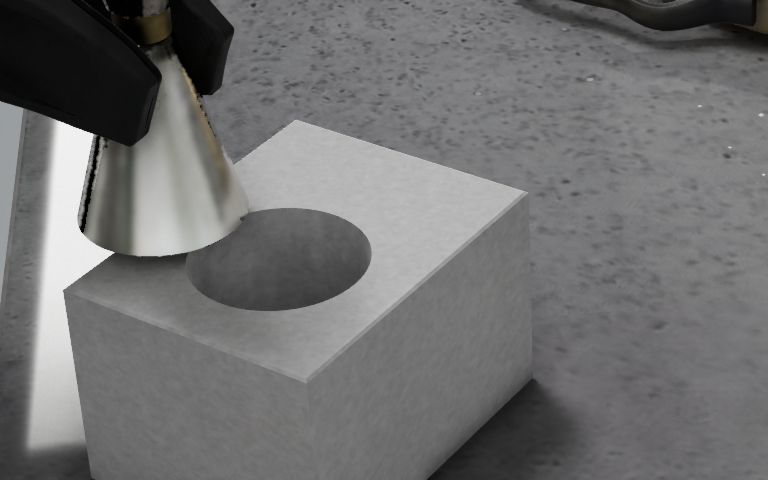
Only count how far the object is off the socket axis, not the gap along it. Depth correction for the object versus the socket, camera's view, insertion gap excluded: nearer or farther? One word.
nearer

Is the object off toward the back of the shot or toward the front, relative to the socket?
Toward the back

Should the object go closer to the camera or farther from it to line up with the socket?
Closer

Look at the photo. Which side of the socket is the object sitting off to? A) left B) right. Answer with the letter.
A

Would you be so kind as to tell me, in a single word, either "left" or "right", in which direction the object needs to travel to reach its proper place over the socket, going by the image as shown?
right

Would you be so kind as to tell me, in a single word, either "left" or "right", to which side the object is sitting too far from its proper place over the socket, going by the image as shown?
left
